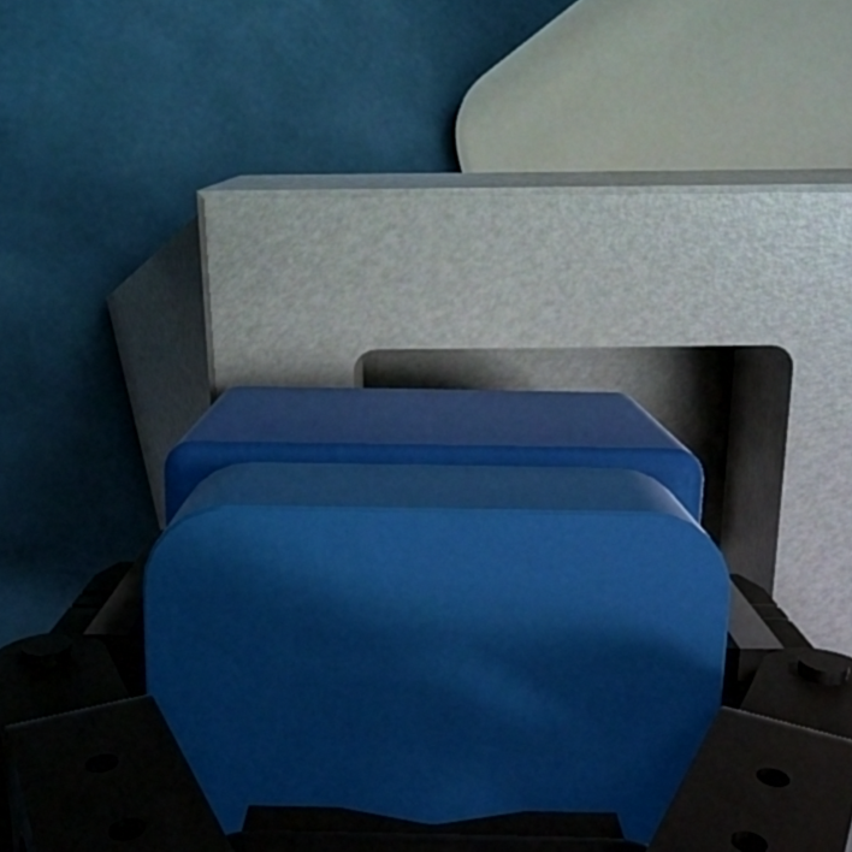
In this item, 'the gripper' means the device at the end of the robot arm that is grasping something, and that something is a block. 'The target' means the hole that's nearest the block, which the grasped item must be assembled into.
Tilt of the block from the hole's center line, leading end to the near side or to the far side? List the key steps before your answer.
If it were straight, the block would be seen about 26° from end-on
It's seen about 22° from end-on
Its back end leans 26 - 22 = 4° to the near side, so its leading end points to the far side
So: far side
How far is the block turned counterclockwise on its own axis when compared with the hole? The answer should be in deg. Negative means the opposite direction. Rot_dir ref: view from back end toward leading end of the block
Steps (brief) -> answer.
Across its leading end, its midline runs from (220, 584) to (626, 590)
Matched to the hole, that would run from (221, 590) to (626, 585)
So it's rolled about 2° clockwise
So: -2
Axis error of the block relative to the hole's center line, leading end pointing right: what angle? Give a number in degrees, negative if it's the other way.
-1
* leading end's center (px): (424, 587)
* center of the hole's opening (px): (567, 551)
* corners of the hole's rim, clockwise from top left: (352, 349), (795, 344), (760, 732), (363, 737)
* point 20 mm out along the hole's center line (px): (588, 609)
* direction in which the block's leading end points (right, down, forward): [-0.01, -0.19, 0.98]
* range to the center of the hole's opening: 16.9 cm
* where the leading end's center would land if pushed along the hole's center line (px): (424, 578)
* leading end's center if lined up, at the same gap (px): (570, 560)
